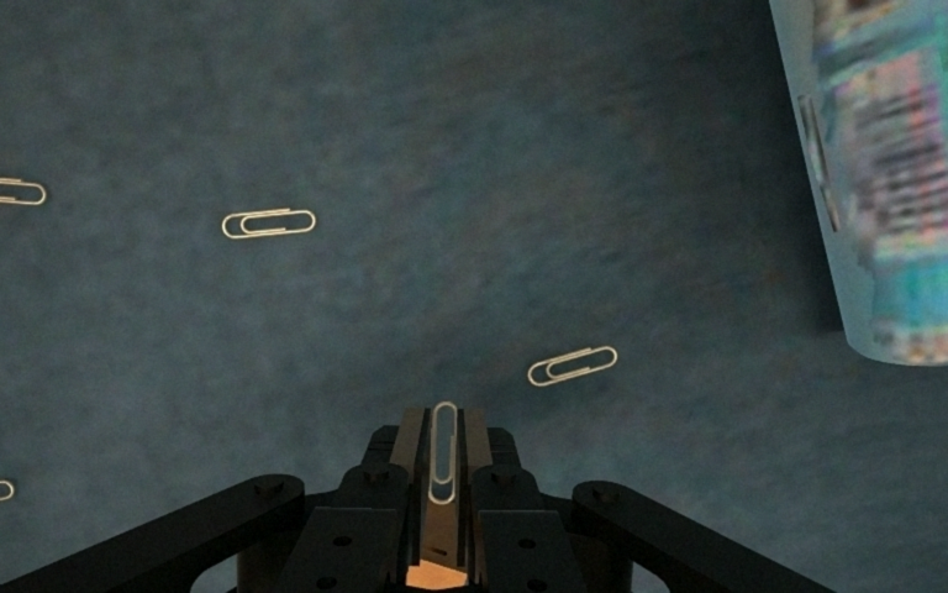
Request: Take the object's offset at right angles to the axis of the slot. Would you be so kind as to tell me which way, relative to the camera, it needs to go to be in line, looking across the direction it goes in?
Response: Away from the camera
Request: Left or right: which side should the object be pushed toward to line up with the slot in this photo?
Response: right
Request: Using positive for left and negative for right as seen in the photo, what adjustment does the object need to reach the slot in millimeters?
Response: -2 mm
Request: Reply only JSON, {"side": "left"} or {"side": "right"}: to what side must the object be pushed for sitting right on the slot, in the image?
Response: {"side": "right"}
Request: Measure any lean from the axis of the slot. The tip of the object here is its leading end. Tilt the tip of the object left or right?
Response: Left
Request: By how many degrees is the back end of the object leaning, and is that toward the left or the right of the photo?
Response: 16°, toward the left.
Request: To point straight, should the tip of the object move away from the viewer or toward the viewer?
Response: toward
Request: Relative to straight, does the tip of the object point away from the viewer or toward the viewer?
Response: away
